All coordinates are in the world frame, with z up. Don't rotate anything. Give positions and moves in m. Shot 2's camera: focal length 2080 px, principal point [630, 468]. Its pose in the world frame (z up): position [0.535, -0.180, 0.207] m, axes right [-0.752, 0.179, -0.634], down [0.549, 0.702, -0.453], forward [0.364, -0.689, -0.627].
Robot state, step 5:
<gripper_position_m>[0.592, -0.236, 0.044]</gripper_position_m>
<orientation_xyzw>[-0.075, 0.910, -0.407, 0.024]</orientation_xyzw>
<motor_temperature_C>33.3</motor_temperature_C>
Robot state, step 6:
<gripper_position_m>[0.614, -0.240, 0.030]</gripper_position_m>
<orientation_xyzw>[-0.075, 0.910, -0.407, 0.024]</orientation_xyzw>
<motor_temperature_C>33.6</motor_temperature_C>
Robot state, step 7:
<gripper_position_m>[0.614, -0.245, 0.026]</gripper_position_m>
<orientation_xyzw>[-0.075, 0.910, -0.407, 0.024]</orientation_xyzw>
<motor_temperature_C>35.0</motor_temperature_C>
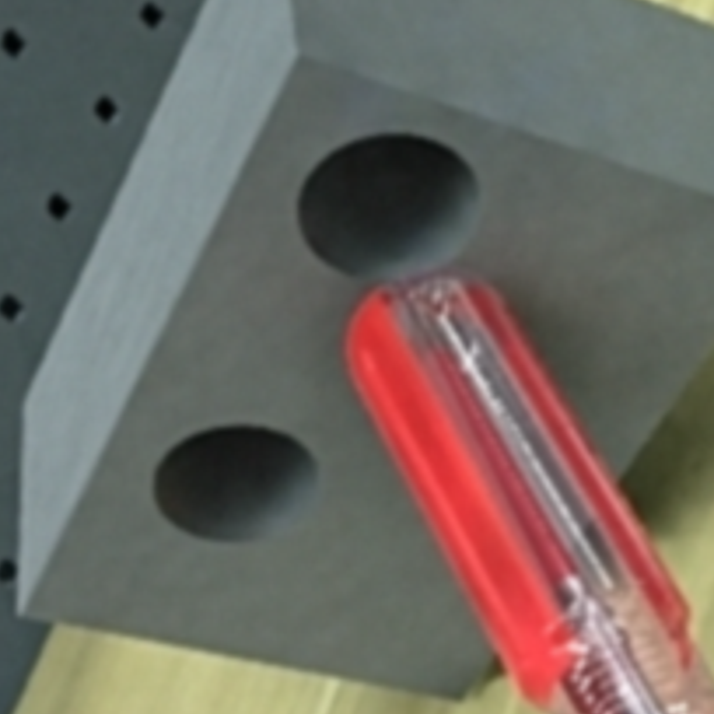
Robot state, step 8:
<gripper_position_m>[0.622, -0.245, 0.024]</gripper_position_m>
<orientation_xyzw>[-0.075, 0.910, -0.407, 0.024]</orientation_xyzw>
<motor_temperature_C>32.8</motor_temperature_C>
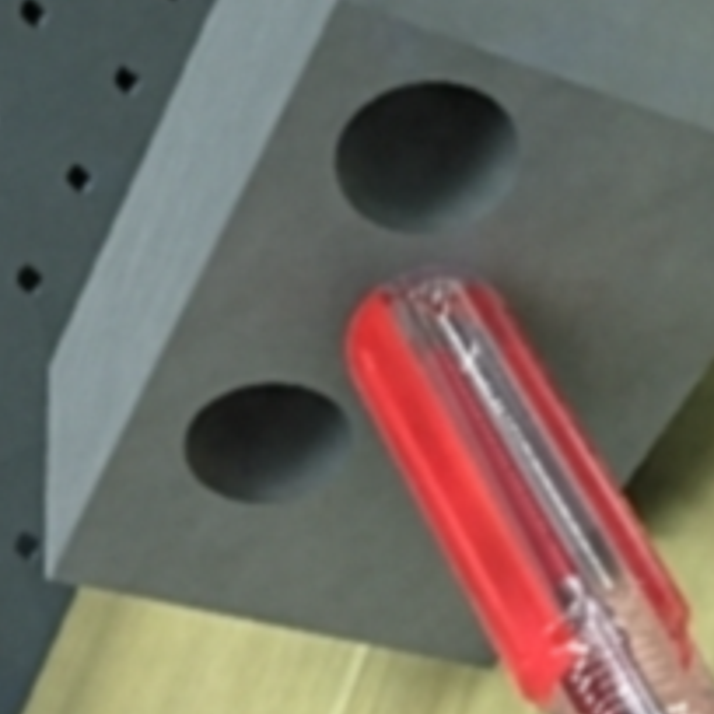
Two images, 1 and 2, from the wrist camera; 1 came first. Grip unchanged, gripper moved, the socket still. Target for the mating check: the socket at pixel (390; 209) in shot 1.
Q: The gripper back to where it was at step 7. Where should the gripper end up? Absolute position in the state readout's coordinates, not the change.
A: [0.614, -0.245, 0.026]
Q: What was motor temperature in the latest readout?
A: 32.8 C
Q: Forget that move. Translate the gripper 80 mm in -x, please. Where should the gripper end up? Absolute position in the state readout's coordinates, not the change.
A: [0.542, -0.245, 0.024]
